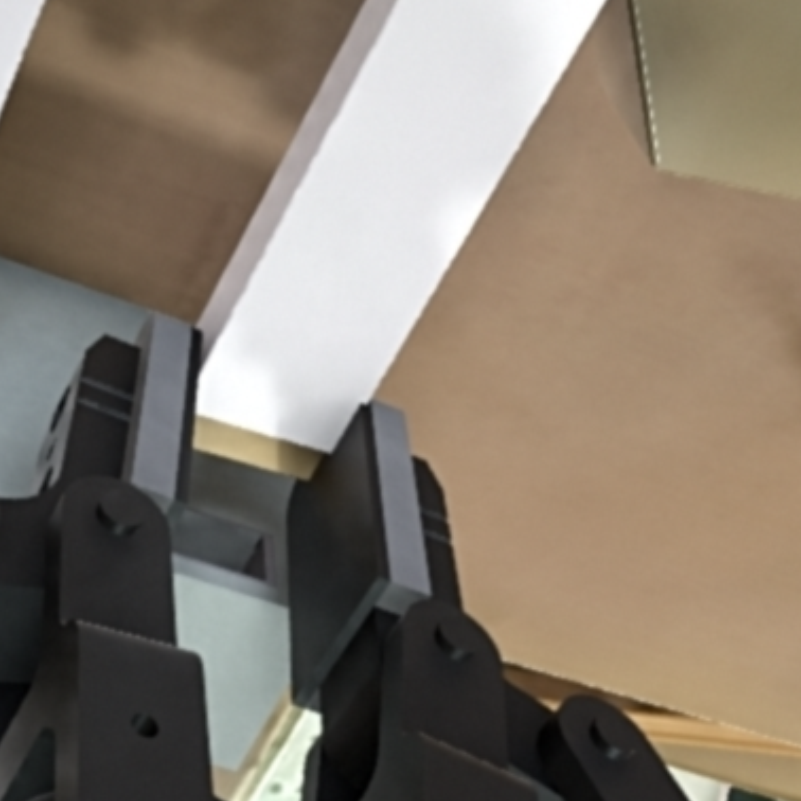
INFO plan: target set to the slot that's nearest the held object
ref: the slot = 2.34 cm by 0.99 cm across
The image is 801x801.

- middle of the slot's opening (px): (188, 533)
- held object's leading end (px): (234, 450)
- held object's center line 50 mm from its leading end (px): (408, 135)
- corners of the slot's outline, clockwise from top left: (110, 485), (263, 534), (266, 582), (107, 531)
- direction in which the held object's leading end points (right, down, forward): [-0.42, 0.82, 0.39]
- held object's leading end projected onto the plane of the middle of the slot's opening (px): (186, 540)
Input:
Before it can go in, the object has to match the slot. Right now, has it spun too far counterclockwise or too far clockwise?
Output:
counterclockwise
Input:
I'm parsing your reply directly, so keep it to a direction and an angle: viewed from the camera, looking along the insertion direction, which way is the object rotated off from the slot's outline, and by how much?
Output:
counterclockwise 6°
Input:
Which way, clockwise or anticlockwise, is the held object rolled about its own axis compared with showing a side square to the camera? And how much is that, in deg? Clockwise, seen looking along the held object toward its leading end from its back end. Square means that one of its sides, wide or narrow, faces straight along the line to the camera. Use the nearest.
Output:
anticlockwise, 25 deg
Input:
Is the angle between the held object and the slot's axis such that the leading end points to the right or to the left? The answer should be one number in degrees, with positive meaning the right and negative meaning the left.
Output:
-1
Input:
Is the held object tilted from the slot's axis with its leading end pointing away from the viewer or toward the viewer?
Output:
toward
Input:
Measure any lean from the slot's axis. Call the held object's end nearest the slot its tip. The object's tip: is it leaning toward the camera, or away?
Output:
toward
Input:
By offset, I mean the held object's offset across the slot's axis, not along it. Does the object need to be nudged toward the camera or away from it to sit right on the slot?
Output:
Away from it
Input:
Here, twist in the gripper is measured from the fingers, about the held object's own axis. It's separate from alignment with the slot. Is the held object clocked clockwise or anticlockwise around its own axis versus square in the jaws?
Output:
anticlockwise
